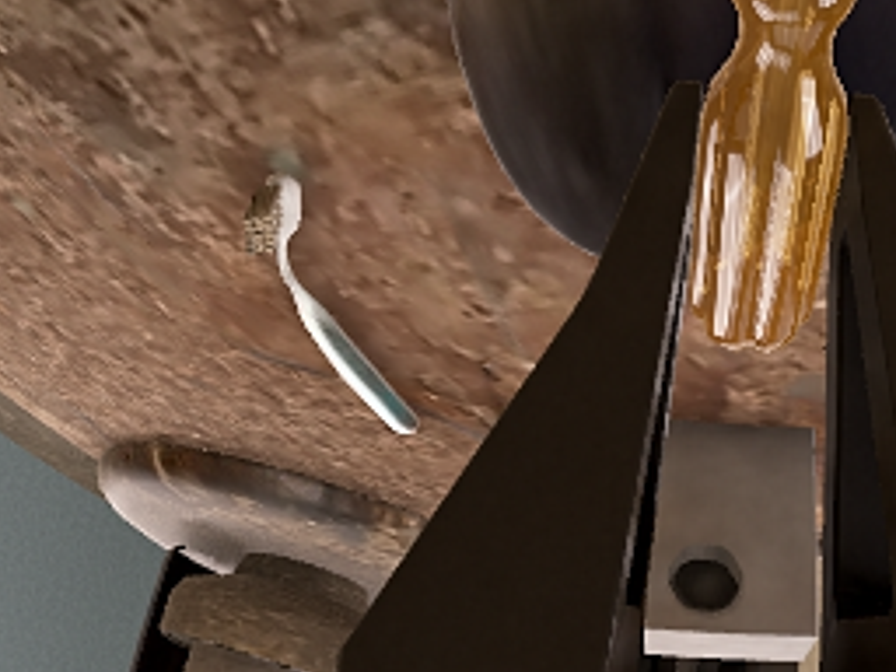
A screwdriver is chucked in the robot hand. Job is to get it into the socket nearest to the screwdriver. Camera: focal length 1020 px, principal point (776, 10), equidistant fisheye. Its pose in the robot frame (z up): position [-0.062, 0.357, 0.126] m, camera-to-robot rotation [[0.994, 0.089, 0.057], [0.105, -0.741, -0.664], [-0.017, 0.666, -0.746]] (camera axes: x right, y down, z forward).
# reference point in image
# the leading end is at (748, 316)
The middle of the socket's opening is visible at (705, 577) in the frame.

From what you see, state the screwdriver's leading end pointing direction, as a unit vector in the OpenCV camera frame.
[-0.09, 0.79, 0.61]
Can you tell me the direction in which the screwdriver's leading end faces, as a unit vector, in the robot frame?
[0.01, -1.00, 0.08]
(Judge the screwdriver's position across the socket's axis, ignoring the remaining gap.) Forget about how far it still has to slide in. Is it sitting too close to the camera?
Yes
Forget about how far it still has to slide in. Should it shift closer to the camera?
No
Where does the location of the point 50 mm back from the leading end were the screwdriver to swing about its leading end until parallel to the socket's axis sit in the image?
(788, 77)
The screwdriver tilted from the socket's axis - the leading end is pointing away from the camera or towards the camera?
Towards
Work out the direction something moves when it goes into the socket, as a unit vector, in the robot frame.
[0.00, -1.00, 0.00]
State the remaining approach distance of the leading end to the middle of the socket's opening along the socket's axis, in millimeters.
Unclear at this size: roughly 117 to 146 mm. A closer look would settle it.
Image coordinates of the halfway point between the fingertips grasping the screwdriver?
(773, 109)
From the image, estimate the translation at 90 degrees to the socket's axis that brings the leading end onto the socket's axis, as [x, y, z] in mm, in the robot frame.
[0.2, 0.0, -1.5]
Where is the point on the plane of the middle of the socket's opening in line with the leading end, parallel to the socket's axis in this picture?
(704, 582)
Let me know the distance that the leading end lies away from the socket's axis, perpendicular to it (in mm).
2 mm
